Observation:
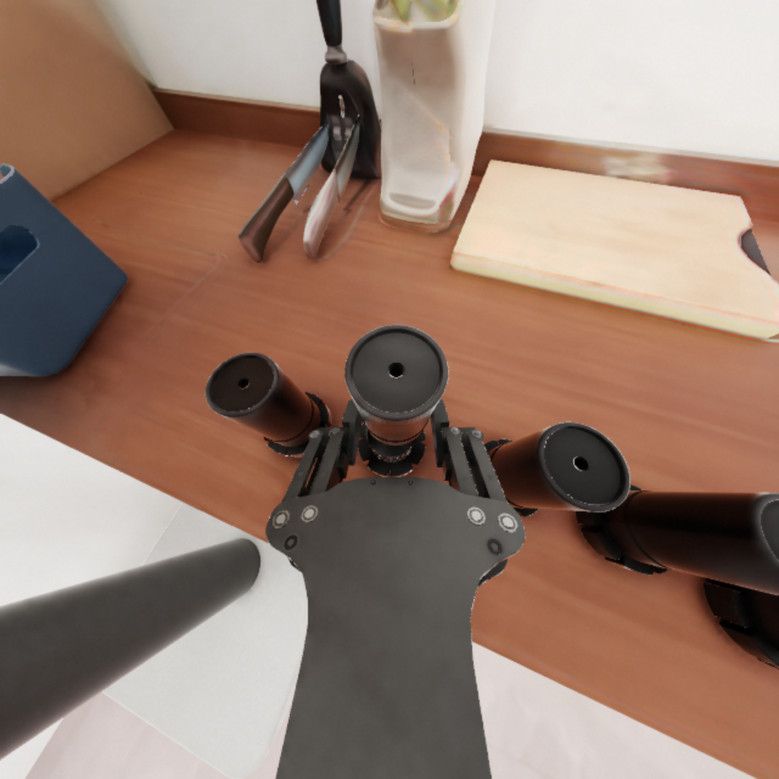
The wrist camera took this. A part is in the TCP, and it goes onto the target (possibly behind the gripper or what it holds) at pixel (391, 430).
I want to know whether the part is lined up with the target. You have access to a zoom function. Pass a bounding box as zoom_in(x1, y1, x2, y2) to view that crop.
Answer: zoom_in(310, 300, 530, 520)
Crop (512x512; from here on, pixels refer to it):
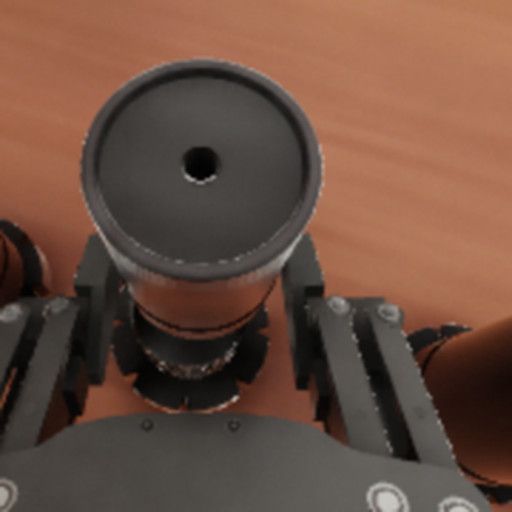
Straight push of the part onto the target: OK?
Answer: No. Swing the part's tail end 5° away from the viewer, pivoting on its lower end. Shift the part 3 mm to the left and 11 mm toward the viewer. Then push it straight on.
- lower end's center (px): (198, 265)
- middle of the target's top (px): (189, 305)
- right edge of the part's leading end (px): (271, 264)
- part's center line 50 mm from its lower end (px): (199, 209)
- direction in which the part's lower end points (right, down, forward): [0.02, 0.33, 0.94]
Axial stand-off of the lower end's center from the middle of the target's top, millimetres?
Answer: Hard to tell from nearly end-on: roughly 0 to 14 mm. A side view would settle it.
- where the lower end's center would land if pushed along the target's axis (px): (198, 271)
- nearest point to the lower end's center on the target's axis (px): (189, 299)
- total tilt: 5°
